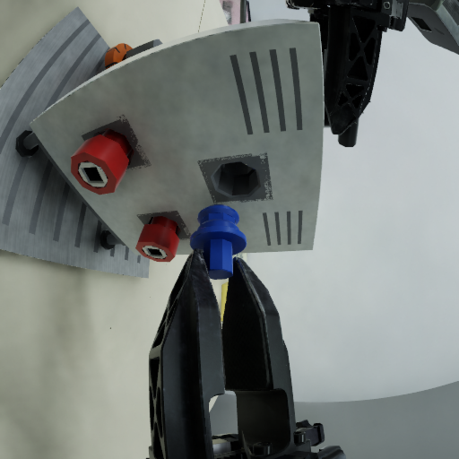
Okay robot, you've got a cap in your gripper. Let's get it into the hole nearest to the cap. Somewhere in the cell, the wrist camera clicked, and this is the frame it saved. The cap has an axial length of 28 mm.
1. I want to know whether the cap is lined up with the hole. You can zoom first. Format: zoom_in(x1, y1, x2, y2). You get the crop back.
zoom_in(120, 140, 310, 330)
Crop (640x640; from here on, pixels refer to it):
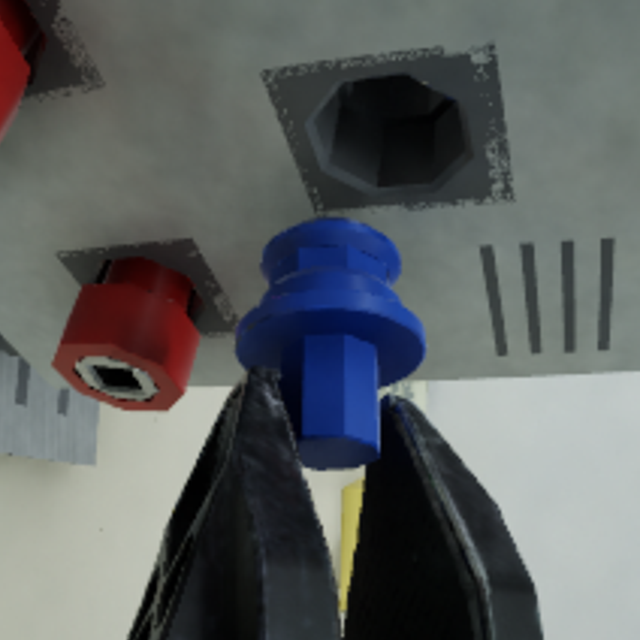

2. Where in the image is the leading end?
(330, 250)

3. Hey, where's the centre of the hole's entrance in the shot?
(390, 137)

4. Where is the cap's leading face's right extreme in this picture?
(396, 253)

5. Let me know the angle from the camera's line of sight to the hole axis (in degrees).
41 deg

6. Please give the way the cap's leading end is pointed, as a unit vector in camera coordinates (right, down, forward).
[-0.02, -0.85, 0.52]

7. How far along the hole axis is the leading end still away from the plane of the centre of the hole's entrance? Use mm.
11.0 mm

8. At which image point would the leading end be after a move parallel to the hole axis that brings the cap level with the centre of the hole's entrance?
(341, 190)

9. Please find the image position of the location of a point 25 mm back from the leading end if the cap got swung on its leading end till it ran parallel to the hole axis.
(302, 421)

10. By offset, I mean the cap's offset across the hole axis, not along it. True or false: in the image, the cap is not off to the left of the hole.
False

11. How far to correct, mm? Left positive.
-5.5 mm

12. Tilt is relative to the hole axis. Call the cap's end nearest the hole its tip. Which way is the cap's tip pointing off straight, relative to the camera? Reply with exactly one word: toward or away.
toward

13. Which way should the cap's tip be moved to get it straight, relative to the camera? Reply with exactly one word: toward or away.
away

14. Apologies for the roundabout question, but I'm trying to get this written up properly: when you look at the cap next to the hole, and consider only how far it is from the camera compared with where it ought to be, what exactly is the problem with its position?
It's too far from the camera

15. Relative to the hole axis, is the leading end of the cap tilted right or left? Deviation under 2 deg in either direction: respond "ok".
Left

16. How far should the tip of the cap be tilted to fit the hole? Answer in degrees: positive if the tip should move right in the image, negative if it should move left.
+7°
